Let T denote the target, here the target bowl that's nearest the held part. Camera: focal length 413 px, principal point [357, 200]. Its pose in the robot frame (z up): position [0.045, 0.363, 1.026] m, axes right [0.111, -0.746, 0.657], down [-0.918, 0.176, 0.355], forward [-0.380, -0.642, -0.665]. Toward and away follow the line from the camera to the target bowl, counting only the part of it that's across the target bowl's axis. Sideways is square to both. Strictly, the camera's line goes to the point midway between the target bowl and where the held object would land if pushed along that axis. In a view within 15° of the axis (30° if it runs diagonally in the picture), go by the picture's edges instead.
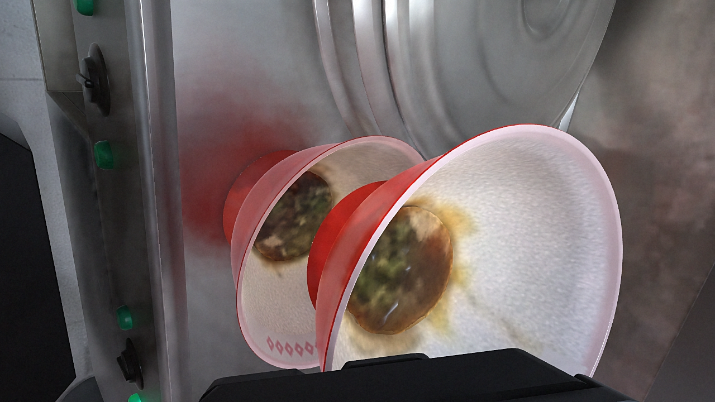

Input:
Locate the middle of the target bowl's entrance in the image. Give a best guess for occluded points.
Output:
[354, 258]

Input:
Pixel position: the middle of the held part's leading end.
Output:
[381, 260]

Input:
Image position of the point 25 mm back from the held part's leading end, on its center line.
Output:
[405, 273]

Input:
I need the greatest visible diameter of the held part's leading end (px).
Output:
164 px

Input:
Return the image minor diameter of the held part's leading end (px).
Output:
128 px

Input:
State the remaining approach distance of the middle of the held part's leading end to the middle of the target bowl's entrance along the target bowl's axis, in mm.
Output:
29.7 mm

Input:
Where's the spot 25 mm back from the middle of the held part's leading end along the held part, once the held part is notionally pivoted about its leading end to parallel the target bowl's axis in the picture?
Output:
[410, 279]

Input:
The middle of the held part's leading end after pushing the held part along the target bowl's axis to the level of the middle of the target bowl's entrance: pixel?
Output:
[351, 241]

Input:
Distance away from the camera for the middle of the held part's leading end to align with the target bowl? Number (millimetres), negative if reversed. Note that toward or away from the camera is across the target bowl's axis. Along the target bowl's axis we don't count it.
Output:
13.3

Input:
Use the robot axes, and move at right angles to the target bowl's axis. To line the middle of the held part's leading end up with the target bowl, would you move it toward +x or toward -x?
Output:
-x

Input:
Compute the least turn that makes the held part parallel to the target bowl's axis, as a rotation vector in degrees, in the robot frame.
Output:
[12, -12, 0]

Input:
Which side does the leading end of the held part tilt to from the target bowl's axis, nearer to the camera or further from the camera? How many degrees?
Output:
further, 16°

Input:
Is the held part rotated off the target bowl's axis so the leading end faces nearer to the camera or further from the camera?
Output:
further

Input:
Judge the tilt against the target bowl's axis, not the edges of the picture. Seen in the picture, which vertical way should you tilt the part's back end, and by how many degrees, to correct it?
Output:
Down, 2°

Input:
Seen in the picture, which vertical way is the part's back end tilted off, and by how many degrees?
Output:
Up, 2°

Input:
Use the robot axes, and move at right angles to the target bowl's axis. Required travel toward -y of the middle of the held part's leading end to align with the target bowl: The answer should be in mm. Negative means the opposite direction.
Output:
4.7

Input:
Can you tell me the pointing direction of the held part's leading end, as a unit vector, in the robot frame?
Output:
[-0.20, -0.20, -0.96]
